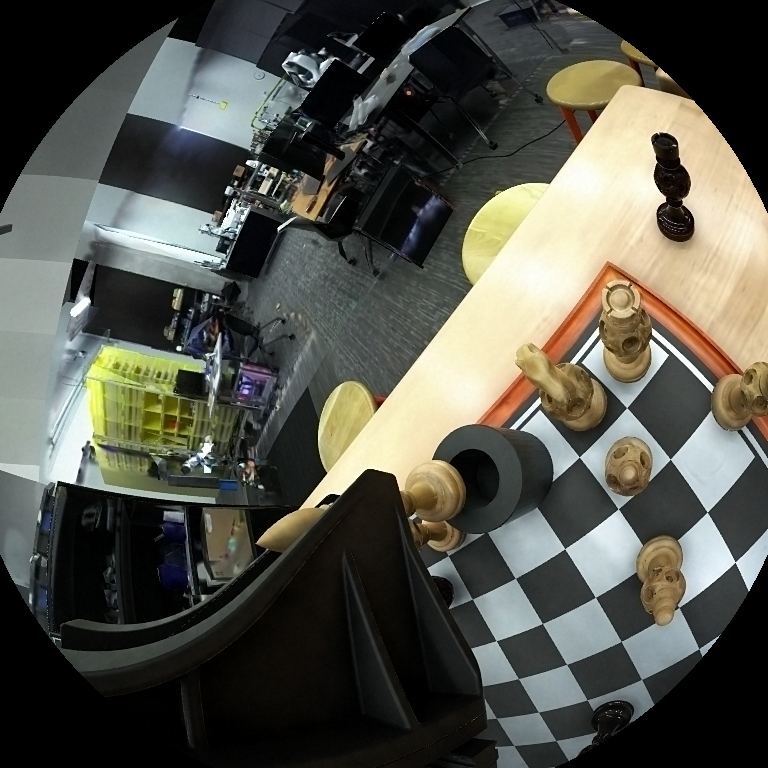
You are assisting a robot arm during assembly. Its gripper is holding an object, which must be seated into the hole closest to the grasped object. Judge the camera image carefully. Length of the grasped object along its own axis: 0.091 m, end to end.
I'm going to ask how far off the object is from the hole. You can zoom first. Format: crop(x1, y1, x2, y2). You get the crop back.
crop(140, 300, 570, 730)
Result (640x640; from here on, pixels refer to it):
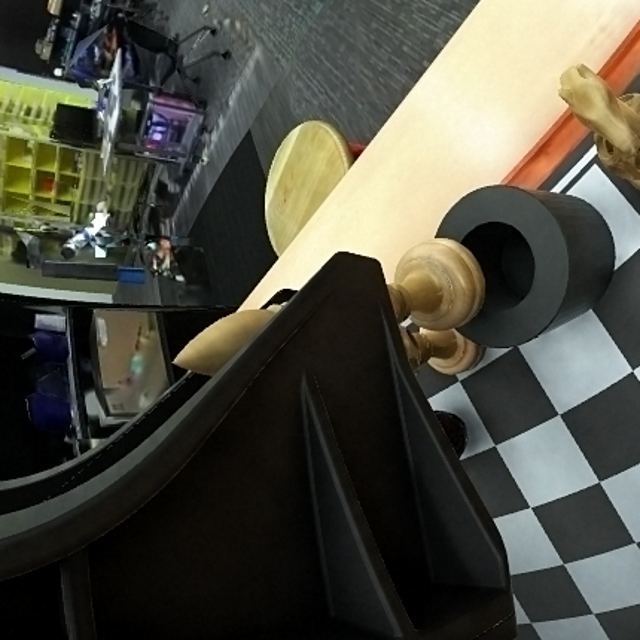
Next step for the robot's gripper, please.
Swing the object's tail end 8.9° toward the top of the picture and 2.9° away from the viewer, pivoting on its leading end. Move the object 0.3 cm toward the top of the picture and 1.0 cm toward the viewer. Then push it straight in.
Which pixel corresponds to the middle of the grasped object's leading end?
(445, 282)
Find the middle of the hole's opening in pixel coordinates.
(492, 267)
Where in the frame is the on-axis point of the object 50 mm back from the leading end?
(329, 325)
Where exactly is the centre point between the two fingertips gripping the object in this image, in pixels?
(322, 277)
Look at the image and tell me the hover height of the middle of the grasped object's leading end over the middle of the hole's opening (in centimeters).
1.3 cm
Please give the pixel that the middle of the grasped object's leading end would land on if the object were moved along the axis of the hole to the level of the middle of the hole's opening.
(469, 279)
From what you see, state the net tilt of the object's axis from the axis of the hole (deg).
9.4°
